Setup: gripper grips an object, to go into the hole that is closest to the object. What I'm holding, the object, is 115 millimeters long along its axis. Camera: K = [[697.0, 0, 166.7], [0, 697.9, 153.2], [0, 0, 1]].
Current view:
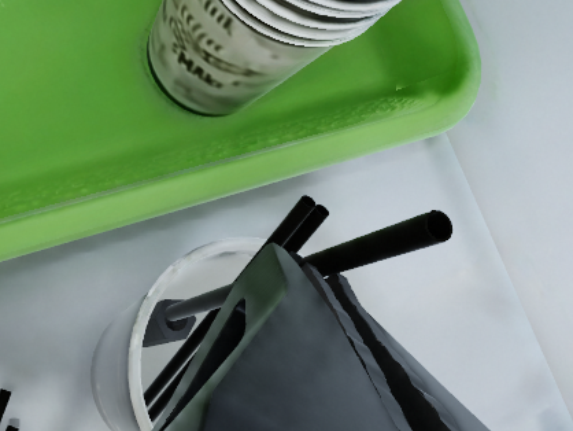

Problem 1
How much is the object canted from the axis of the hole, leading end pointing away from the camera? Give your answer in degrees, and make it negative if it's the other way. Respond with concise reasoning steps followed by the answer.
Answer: If it were straight, the object would be seen about 19° from end-on
It's seen about 18° from end-on
Its back end leans 19 - 18 = 1° towards the camera, so its leading end points away from the camera
Final answer: 1
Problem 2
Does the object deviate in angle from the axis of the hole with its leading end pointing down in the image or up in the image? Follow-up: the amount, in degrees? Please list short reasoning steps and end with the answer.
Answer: Leading end at [172, 313]
50 mm back along its center line: [242, 290]
If it were straight, that would be at [243, 289]
The difference has a component of 0.3 px down in the image
At about 4.81 px/mm, that's 0.3 / 4.81 = 0.1 mm
Its back end leans asin(0.1 / 50) = 0° that way
Final answer: 0 deg
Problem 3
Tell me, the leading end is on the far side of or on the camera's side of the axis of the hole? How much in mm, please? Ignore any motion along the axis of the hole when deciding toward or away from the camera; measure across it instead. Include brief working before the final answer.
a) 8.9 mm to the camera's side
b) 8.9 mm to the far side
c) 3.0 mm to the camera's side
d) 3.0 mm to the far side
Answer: Leading end at [172, 313], hole at [176, 318]
Gap along the axis ≈ 24.3 mm
Pushed straight in, it lands at [148, 321]
Its miss has a component of 27.3 px towards the camera
Scale that way ≈ 3.07 px/mm
Offset = 27.3 / 3.07 = 8.9 mm
Final answer: a
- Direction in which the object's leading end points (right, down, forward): [-0.29, 0.30, 0.91]
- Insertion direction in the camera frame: [-0.30, 0.31, 0.90]
